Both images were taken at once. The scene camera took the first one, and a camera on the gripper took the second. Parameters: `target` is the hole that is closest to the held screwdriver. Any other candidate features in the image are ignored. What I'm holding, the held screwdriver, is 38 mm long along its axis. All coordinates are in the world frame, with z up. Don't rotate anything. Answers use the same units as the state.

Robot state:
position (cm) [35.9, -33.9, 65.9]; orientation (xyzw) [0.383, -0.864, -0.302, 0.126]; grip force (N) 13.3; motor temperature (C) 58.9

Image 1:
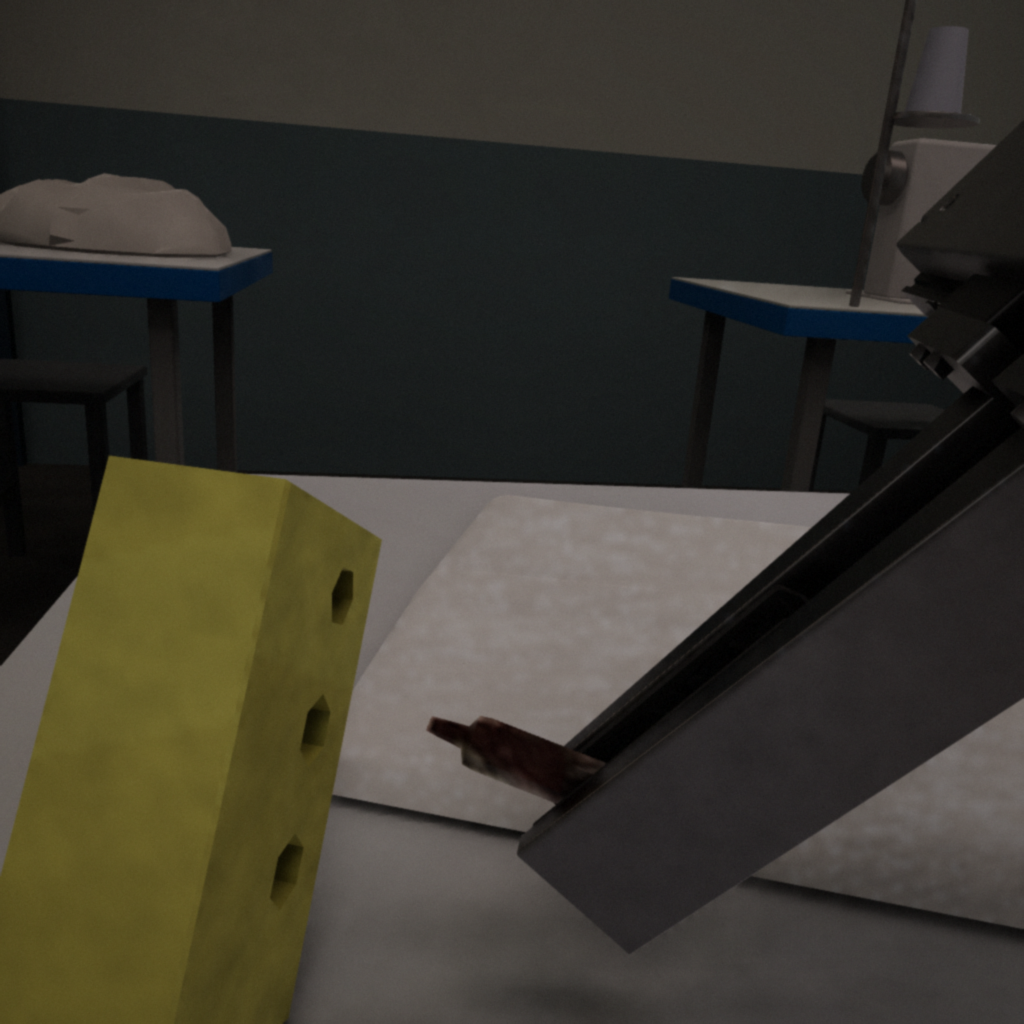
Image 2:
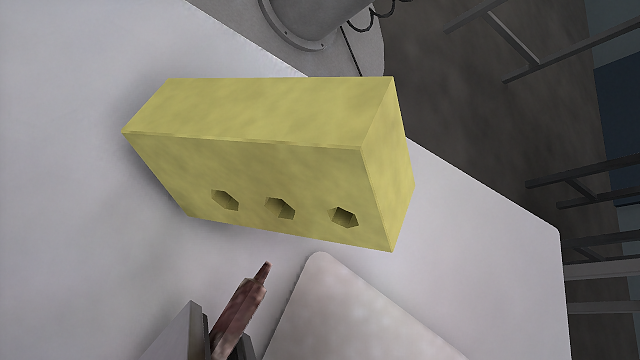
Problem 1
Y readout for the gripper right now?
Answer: -33.9
